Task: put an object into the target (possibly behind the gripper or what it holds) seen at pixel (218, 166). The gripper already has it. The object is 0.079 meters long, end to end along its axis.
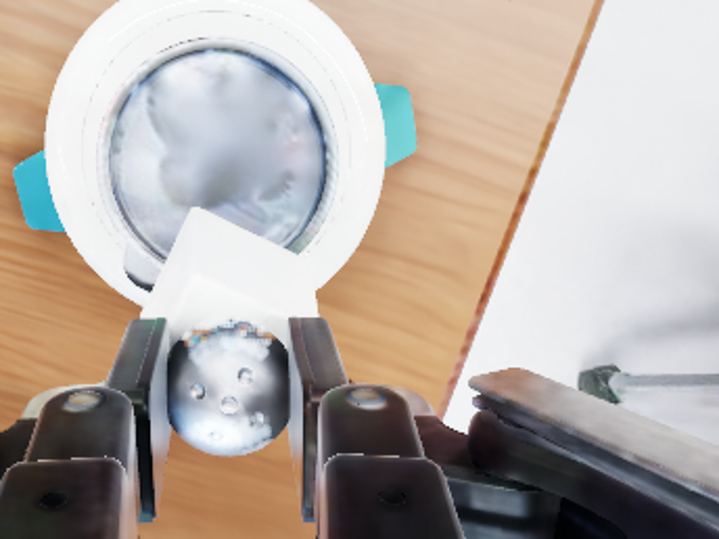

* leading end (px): (224, 289)
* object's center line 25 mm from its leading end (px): (225, 318)
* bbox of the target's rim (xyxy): [109, 50, 326, 273]
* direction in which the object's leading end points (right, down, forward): [-0.02, -0.33, 0.94]

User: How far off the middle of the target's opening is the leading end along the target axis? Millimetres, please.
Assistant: Hard to tell from nearly end-on: probably 0 to 17 mm. A look from the side would settle it.
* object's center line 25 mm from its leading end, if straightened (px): (227, 306)
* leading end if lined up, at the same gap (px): (218, 166)
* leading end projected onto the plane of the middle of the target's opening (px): (224, 288)

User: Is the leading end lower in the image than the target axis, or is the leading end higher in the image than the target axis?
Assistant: lower

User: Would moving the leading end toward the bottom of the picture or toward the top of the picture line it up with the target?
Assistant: up

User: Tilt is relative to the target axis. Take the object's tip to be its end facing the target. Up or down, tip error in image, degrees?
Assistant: Up 6.7°

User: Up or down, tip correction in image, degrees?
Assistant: Down 6.7°

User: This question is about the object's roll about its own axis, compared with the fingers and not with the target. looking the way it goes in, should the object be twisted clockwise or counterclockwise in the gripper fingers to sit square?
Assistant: counterclockwise

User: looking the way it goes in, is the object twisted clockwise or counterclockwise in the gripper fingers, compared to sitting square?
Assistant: clockwise

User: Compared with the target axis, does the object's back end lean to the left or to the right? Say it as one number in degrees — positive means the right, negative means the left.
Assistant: -1.2

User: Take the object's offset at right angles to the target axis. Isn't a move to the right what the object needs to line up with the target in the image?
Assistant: No
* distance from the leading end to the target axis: 33 mm
